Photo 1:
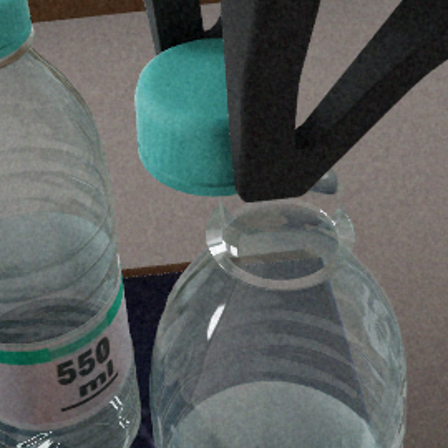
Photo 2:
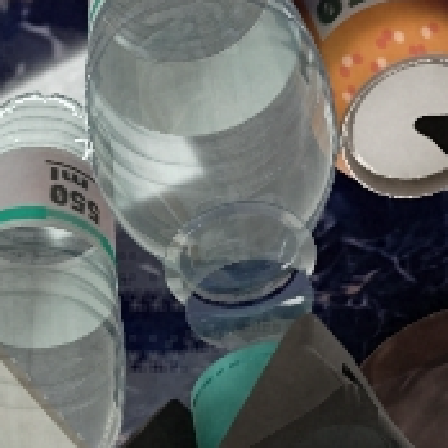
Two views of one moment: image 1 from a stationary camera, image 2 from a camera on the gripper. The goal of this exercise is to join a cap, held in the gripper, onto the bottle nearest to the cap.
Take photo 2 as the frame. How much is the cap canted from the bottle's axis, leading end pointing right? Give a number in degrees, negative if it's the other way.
0

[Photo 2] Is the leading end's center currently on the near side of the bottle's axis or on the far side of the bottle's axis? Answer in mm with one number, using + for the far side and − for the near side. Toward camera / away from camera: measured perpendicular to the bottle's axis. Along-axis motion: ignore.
13.2

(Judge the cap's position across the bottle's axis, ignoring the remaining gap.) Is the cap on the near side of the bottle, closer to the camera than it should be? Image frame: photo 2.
No
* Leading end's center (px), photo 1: x=215, y=144
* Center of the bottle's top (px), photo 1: x=279, y=231
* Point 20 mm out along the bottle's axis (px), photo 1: x=281, y=161
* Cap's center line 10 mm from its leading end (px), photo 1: x=214, y=105
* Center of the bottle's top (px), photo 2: x=241, y=265
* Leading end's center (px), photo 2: x=267, y=393
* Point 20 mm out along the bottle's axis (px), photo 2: x=256, y=335
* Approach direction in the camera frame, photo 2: [-0.18, -0.72, 0.67]
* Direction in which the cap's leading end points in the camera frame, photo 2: [-0.18, -0.71, 0.68]
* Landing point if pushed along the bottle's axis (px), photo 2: x=249, y=307
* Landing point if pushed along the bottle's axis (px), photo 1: x=218, y=229

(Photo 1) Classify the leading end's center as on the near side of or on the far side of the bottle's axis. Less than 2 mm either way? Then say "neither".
neither
